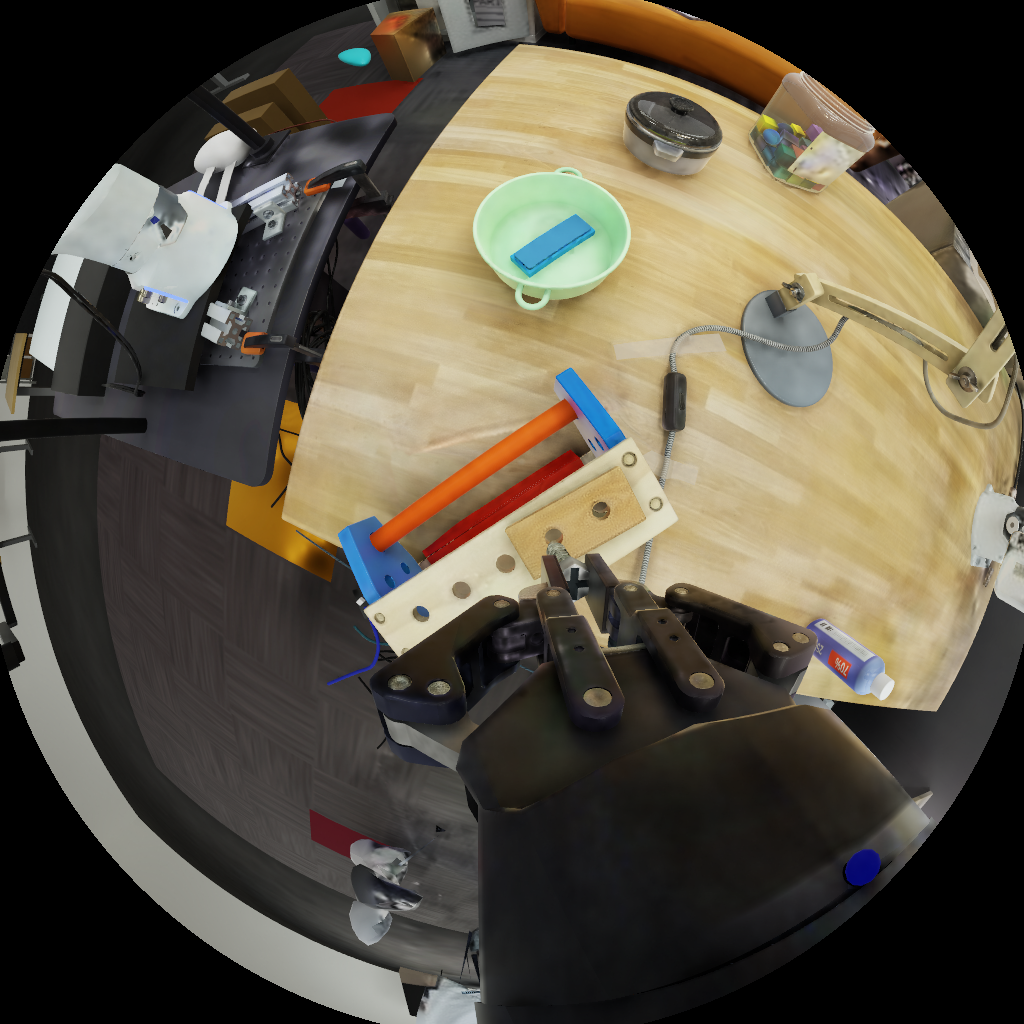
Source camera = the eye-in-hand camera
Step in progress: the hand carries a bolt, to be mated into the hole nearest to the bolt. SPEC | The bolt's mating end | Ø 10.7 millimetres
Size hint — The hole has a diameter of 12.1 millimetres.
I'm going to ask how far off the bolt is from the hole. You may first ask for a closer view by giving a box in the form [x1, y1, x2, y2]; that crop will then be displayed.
[510, 510, 610, 610]
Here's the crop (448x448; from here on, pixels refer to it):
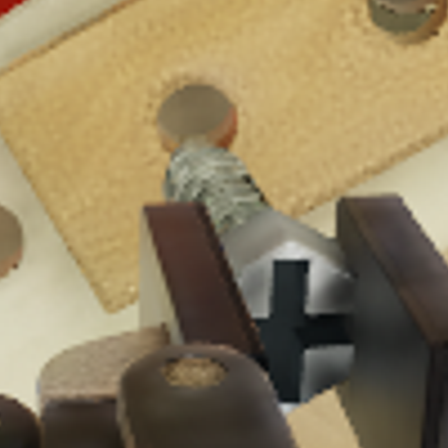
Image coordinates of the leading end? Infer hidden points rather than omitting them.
(194, 164)
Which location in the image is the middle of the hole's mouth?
(197, 123)
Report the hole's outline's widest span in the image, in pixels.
81
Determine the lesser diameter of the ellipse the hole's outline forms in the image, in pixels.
78
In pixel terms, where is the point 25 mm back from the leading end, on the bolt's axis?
(234, 236)
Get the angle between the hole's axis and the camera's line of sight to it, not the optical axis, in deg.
13
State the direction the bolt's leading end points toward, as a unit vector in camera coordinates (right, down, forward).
[-0.08, -0.24, 0.97]
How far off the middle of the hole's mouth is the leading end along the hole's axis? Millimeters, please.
Can't tell exactly when looking along the axis: roughly 23 to 49 mm. A look from the side would settle it.
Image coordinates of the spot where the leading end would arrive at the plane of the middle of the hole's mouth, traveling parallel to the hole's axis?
(187, 106)
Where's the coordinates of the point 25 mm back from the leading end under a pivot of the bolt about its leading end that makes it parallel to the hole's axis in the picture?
(201, 219)
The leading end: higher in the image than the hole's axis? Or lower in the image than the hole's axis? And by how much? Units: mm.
2.6 mm higher
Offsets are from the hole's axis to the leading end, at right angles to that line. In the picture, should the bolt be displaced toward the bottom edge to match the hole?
Yes
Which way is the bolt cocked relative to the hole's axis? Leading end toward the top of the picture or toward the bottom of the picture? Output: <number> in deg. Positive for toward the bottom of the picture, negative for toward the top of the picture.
-5
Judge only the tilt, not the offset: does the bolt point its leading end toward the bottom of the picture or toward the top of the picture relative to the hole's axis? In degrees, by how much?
5 degrees up
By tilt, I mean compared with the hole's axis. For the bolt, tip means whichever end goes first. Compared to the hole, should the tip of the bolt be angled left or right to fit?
Right.
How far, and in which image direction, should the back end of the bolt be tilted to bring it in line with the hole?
9° to the left
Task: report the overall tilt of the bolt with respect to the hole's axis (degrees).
10
